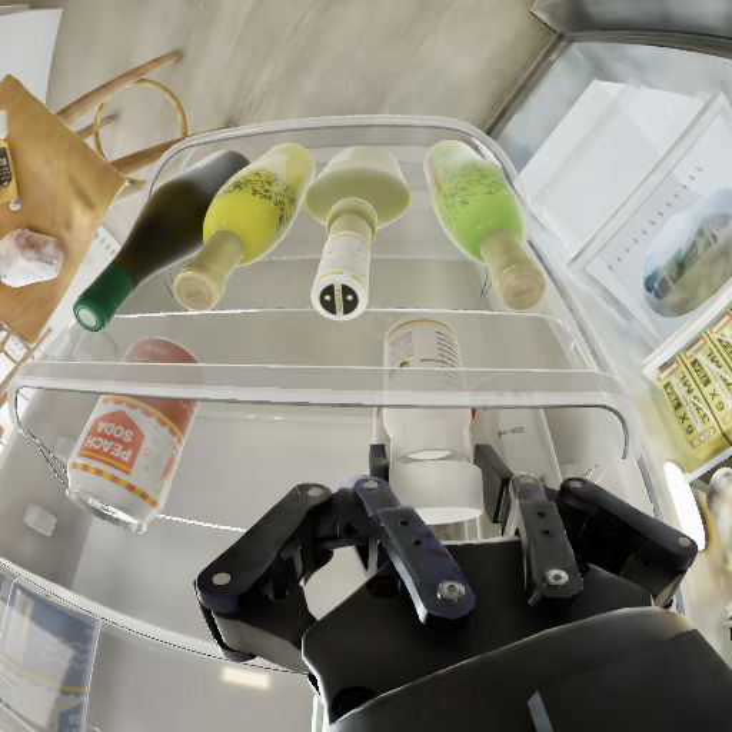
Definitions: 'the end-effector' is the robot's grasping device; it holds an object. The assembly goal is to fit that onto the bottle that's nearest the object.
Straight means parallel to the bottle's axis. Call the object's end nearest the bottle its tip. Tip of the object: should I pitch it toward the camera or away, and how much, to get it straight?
Away, 10°
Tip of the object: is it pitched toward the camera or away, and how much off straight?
Toward, 10°
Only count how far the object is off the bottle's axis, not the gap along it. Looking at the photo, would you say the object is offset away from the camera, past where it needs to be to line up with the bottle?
No
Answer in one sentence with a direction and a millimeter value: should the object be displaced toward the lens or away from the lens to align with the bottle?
It should be displaced 4.4 mm away from the lens.
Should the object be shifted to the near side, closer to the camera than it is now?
No
